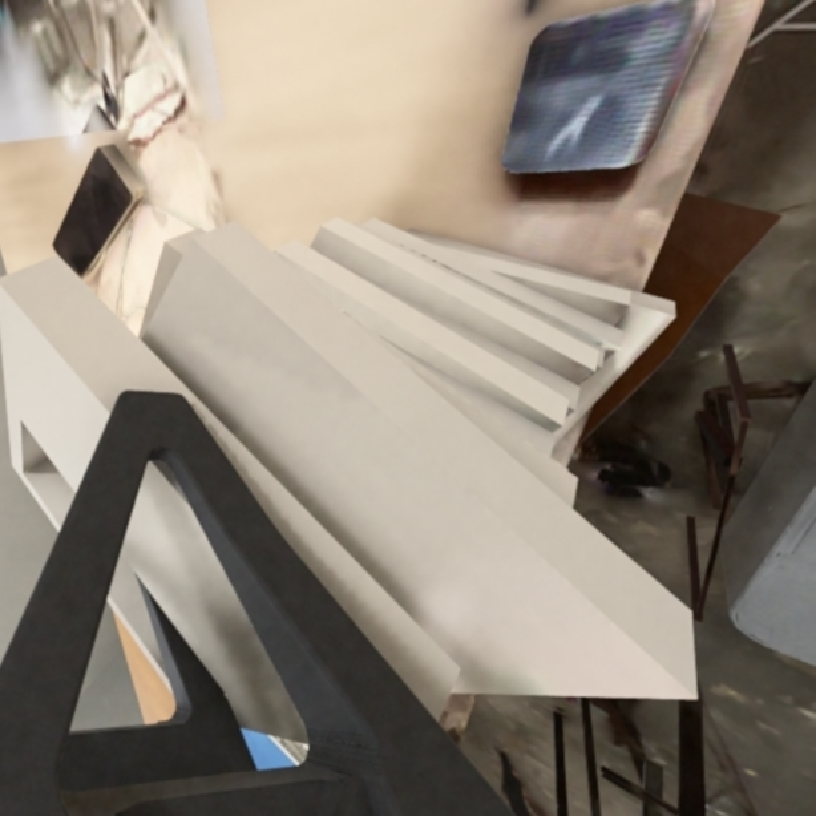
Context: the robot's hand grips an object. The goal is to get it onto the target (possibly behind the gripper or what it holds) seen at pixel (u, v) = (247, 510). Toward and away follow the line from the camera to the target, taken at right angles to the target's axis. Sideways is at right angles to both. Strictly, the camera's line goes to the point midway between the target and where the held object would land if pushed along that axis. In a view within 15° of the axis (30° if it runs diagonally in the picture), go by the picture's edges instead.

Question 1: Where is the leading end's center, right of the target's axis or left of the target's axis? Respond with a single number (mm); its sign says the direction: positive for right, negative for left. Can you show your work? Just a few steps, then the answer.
Leading end at (153, 501), target at (247, 510)
Gap along the axis ≈ 15.1 mm
Pushed straight on, it lands at (182, 475)
Its miss has a component of 70.7 px left
Scale that way ≈ 3.24 px/mm
Offset = 70.7 / 3.24 = 21.8 mm
=> -21.8
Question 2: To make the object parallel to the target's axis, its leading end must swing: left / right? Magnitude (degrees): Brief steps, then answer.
Leading end at (153, 501)
10 mm back along its center line: (130, 521)
If it were straight, that would be at (131, 521)
The difference has a component of 0.8 px left
At about 3.28 px/mm, that's 0.8 / 3.28 = 0.2 mm
Its tail end leans asin(0.2 / 10) = 1° that way, so its leading end points right
=> 1 degree left
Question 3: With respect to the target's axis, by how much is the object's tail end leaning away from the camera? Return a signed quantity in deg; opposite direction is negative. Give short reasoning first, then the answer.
If it were straight, the object would be seen about 64° from end-on
It's seen about 69° from end-on
Its tail end leans 69 - 64 = 5° away from the camera, so its leading end points towards the camera
=> 5
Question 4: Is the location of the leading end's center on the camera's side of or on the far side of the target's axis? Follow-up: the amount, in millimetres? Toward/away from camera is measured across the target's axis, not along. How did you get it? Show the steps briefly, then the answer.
Leading end at (153, 501), target at (247, 510)
Gap along the axis ≈ 15.1 mm
Pushed straight on, it lands at (182, 475)
Its miss has a component of 23.4 px away from the camera
Scale that way ≈ 1.63 px/mm
Offset = 23.4 / 1.63 = 14.4 mm
=> 14.4 mm to the far side
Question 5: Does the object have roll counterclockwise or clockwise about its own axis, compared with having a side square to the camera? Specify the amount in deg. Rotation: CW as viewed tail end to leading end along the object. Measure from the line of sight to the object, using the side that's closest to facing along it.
5 degrees counterclockwise
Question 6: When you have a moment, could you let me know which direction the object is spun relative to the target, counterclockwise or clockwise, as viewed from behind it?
Counterclockwise
